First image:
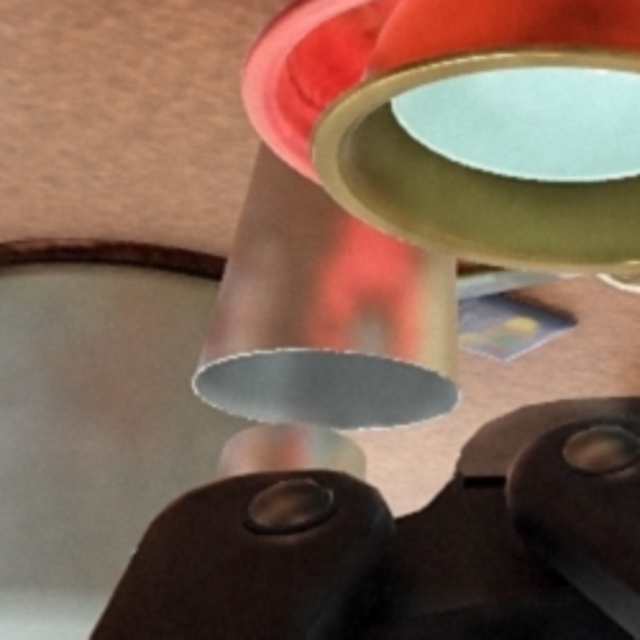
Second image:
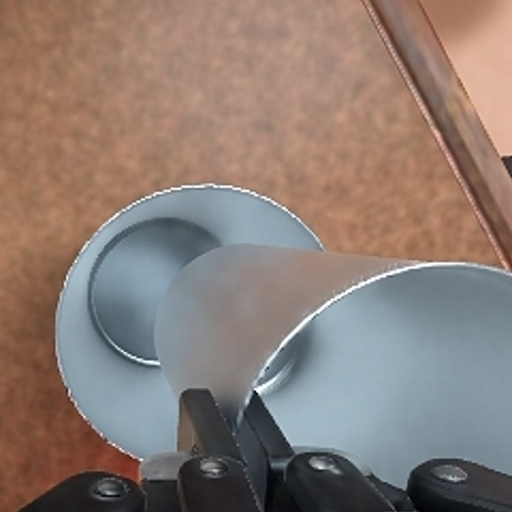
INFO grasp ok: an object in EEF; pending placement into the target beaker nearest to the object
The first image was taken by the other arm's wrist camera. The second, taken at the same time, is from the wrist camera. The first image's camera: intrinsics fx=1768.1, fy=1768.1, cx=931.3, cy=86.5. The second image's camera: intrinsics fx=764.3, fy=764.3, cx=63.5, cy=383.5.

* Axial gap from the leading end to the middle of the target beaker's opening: 2.56 cm
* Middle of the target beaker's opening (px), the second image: (199,334)
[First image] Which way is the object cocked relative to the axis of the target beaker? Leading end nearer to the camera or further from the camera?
Further
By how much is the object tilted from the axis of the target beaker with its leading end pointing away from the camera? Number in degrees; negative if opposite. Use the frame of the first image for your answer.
7.4
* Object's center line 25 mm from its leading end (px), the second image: (257,343)
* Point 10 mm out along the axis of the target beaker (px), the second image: (204,338)
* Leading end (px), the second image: (233,326)
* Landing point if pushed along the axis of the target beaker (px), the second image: (219,315)
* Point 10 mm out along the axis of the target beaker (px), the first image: (326,414)
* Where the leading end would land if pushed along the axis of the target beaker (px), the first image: (304,391)
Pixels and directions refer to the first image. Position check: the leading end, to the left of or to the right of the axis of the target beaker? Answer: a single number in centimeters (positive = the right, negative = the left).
-1.02
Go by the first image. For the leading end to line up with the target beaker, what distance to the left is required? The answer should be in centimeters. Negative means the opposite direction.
-1.02
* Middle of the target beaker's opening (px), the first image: (329,392)
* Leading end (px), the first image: (297,448)
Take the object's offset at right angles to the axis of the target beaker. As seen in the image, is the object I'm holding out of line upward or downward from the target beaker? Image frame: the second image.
upward
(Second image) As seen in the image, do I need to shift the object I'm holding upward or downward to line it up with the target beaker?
downward
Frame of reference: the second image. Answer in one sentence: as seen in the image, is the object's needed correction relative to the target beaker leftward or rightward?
Its needed correction is leftward.
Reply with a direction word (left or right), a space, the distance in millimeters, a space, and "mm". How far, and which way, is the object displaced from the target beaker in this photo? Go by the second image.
right 7.2 mm
